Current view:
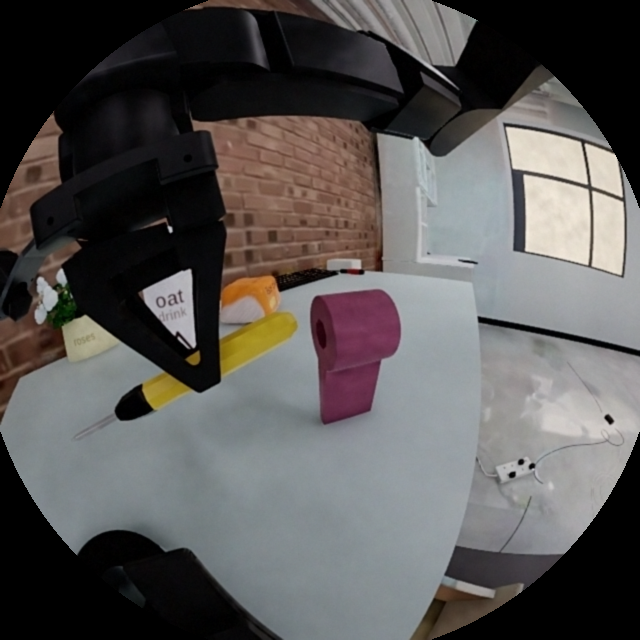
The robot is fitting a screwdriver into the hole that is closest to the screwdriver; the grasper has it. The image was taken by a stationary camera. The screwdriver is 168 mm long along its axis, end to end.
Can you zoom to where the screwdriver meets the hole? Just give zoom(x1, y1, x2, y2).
zoom(180, 230, 330, 380)
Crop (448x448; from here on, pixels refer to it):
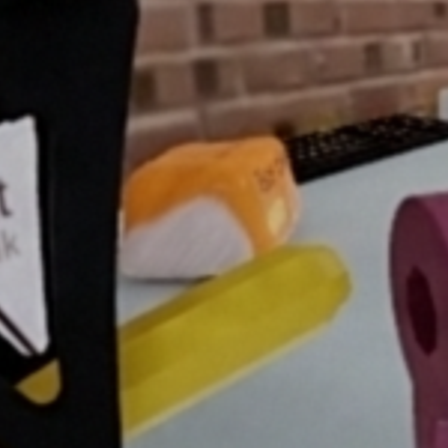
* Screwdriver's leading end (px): (336, 270)
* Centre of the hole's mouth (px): (421, 311)
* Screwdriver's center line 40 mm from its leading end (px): (160, 363)
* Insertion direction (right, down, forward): [0.94, -0.14, 0.29]
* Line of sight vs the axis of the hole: 73°
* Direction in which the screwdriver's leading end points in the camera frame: [0.79, -0.43, 0.44]
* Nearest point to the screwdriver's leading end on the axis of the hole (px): (341, 324)
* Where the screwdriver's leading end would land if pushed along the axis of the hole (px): (419, 258)
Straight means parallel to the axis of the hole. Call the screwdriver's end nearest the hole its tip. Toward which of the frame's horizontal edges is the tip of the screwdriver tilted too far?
Toward the top edge
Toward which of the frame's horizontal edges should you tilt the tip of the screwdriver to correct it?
Toward the bottom edge
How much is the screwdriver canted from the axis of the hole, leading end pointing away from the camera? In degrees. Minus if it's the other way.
10
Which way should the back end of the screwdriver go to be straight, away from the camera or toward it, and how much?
Away from the camera, 10 degrees.
